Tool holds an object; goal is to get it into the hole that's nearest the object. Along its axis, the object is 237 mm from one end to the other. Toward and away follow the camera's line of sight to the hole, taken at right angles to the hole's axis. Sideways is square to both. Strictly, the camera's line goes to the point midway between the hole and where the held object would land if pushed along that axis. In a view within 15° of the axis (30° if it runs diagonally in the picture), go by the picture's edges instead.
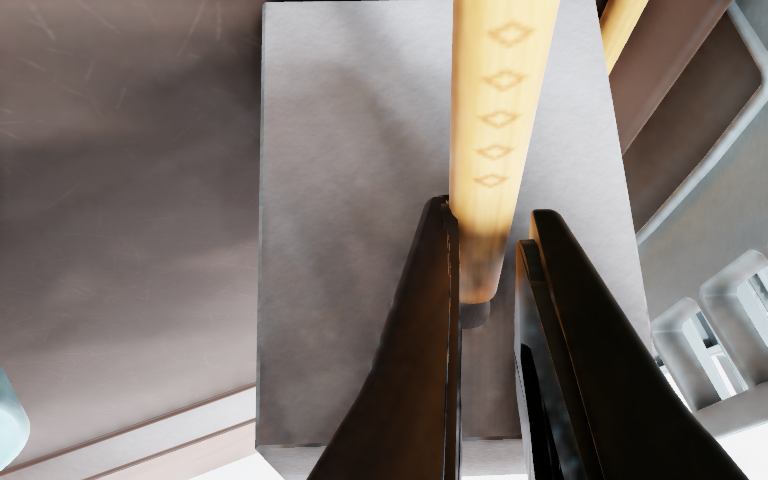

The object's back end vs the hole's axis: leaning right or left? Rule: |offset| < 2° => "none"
left

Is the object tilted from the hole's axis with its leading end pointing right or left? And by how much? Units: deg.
right, 5°

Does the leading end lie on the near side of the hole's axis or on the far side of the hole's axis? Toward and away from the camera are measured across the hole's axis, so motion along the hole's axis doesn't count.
far side

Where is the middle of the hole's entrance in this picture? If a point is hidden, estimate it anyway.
[462, 302]

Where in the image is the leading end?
[472, 283]

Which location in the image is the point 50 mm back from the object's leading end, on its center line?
[495, 89]

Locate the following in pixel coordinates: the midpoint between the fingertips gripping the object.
[478, 239]

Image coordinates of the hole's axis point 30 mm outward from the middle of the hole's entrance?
[495, 223]

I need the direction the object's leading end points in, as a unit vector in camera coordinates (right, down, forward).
[0.06, 0.39, 0.92]

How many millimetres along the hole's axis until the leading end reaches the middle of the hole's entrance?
2.7 mm

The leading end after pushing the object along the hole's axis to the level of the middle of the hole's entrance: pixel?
[469, 289]

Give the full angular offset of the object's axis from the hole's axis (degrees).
6°
